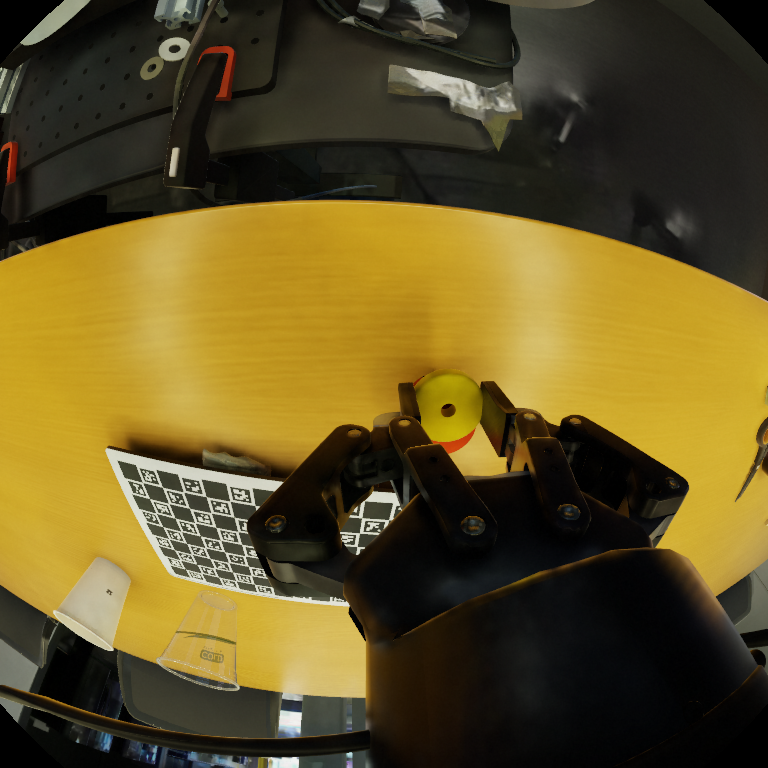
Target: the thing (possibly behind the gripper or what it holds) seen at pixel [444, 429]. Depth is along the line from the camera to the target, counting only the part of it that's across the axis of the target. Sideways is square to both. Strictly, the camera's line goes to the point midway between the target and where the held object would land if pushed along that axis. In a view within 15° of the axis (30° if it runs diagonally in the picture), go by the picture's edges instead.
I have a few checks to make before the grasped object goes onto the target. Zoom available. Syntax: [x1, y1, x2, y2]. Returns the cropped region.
[350, 260, 560, 470]
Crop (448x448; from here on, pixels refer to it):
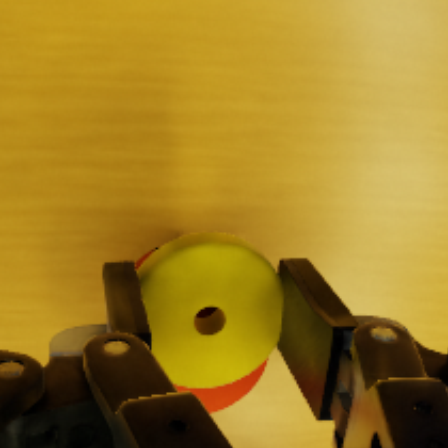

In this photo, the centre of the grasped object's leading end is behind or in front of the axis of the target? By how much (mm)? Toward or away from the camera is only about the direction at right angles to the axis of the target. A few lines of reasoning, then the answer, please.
Leading end at (202, 303), target at (200, 360)
Gap along the axis ≈ 3.7 mm
Pushed straight on, it lands at (199, 296)
Its miss has a component of 60.2 px toward the viewer
Scale that way ≈ 3.32 px/mm
Offset = 60.2 / 3.32 = 18.1 mm
So: in front, 18.1 mm

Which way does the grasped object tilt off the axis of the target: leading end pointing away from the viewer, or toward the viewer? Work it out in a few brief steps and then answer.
Leading end at (202, 303)
10 mm back along its center line: (210, 322)
If it were straight, that would be at (211, 324)
The difference has a component of 2.0 px toward the viewer
At about 3.66 px/mm, that's 2.0 / 3.66 = 0.5 mm
Its back end leans asin(0.5 / 10) = 3° that way, so its leading end points away from the viewer
So: away
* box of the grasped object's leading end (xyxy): [124, 230, 278, 370]
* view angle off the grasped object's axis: 28°
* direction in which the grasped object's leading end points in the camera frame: [-0.02, -0.39, 0.92]
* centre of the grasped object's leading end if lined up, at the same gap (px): (203, 368)
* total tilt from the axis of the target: 3°
